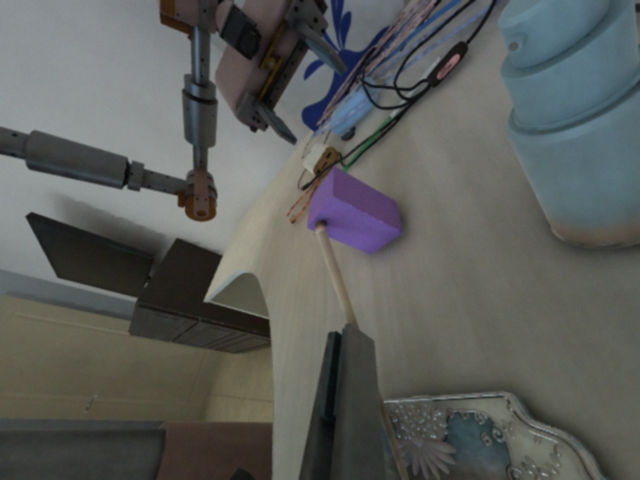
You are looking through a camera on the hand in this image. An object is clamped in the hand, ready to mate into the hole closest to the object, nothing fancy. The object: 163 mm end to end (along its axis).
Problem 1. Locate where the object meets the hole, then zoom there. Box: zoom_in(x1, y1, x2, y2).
zoom_in(250, 190, 350, 290)
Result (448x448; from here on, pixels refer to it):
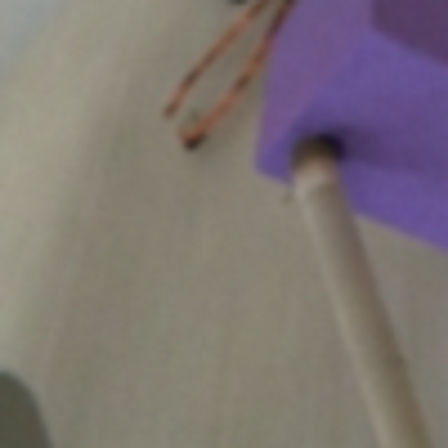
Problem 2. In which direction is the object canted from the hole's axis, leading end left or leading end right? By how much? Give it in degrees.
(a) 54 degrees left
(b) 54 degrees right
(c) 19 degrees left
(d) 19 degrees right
c
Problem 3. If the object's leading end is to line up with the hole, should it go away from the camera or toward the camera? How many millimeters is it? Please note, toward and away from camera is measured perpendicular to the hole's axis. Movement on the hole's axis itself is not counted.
Away, 3.0 mm
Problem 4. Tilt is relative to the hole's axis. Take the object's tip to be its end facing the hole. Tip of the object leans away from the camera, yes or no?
No
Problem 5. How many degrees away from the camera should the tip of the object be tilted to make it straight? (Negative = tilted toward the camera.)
4°
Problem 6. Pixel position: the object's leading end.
(305, 144)
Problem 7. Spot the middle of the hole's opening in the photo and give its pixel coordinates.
(321, 152)
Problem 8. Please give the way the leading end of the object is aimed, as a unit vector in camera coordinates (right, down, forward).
[-0.26, -0.81, 0.53]
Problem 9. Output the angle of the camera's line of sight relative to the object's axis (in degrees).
53 degrees
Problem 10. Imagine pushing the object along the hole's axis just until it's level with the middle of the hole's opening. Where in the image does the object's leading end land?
(305, 140)
